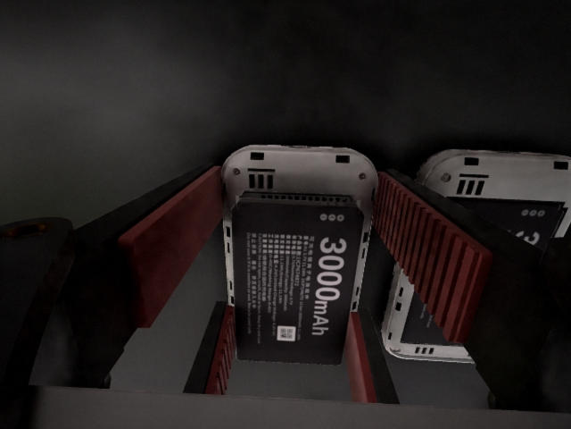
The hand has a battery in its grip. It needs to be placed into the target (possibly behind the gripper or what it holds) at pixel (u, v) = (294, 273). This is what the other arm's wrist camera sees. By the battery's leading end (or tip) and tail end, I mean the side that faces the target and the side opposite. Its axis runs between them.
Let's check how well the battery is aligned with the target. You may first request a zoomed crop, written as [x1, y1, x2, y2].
[130, 90, 450, 410]
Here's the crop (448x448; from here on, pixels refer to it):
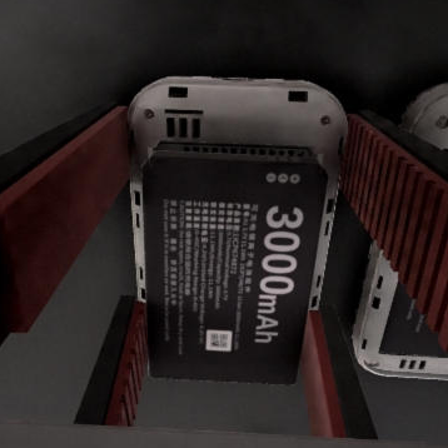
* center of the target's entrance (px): (230, 256)
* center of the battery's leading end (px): (228, 271)
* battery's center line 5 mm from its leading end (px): (228, 282)
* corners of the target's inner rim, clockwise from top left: (146, 137), (325, 144), (295, 350), (156, 343)
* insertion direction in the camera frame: [0.04, -0.41, 0.91]
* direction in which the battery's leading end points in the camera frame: [0.03, -0.37, 0.93]
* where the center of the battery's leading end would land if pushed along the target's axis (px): (228, 257)
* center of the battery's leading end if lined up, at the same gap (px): (229, 271)
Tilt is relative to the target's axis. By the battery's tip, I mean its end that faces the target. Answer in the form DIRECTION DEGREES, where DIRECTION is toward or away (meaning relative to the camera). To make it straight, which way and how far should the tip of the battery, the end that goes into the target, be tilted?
toward 2
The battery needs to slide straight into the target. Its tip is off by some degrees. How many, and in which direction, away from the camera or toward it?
2 degrees, away from the camera.
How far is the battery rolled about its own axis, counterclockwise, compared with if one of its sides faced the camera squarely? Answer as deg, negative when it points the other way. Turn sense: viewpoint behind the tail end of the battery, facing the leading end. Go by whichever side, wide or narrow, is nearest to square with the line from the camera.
-3
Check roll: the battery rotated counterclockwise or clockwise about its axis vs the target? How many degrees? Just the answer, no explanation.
1 degree clockwise
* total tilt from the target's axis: 3 degrees
